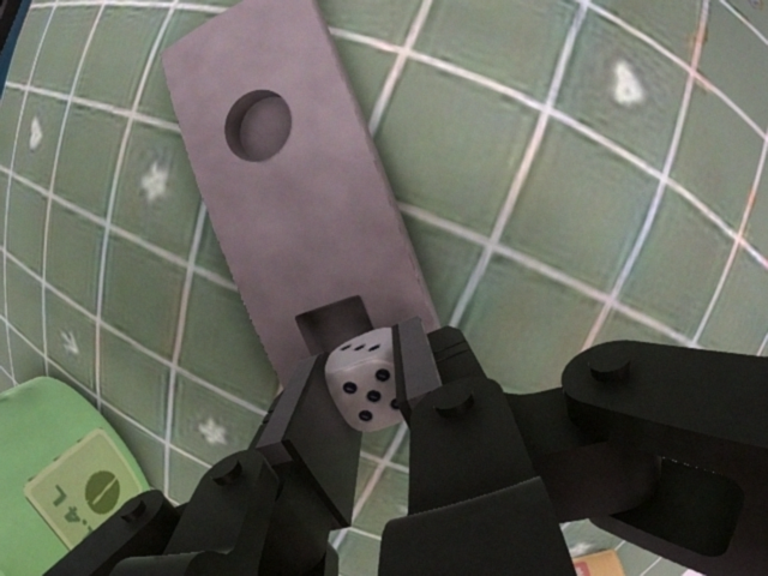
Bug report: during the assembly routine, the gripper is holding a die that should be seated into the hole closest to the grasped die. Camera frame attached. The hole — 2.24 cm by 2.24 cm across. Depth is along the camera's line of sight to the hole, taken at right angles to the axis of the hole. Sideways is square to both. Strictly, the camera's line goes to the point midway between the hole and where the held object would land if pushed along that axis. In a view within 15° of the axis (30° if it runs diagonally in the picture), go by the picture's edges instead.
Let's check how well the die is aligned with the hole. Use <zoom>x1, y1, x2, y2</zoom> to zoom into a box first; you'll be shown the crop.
<zoom>300, 150, 620, 470</zoom>
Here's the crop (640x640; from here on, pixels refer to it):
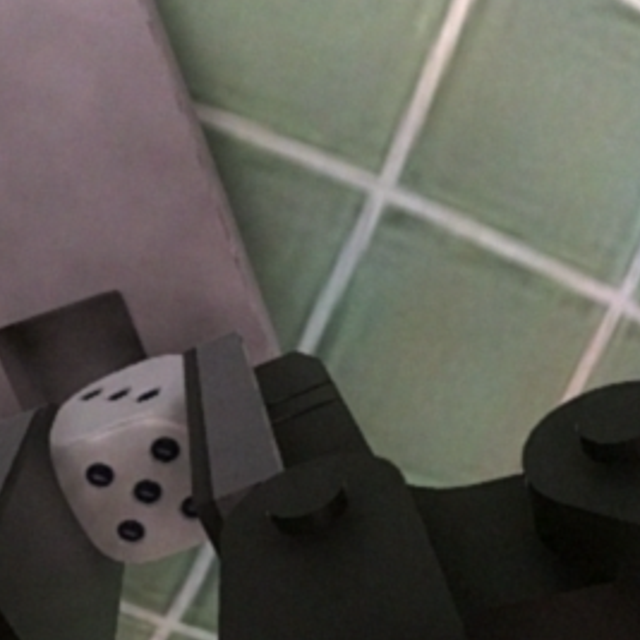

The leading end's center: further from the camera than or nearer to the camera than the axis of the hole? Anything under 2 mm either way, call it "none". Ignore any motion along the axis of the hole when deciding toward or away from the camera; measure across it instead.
nearer

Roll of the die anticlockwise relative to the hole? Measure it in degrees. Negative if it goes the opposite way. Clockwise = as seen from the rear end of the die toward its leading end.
4

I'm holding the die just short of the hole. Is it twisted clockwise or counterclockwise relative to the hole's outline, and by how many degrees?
Counterclockwise, 4 degrees.

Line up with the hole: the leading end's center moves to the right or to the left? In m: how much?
left, 0.0120 m

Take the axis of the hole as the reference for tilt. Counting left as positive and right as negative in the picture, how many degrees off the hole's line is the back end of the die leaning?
-5°

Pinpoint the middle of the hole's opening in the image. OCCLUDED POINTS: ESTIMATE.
(79, 376)

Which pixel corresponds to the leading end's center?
(152, 425)

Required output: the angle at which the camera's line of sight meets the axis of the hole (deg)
26°

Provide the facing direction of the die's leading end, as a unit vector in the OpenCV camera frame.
[0.01, -0.23, 0.97]

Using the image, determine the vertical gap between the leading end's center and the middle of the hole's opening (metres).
0.0186 m

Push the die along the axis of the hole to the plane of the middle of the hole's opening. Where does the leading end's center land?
(168, 372)

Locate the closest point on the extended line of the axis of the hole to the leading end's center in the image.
(47, 429)

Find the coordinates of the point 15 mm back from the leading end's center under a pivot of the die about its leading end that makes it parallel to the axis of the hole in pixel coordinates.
(134, 484)
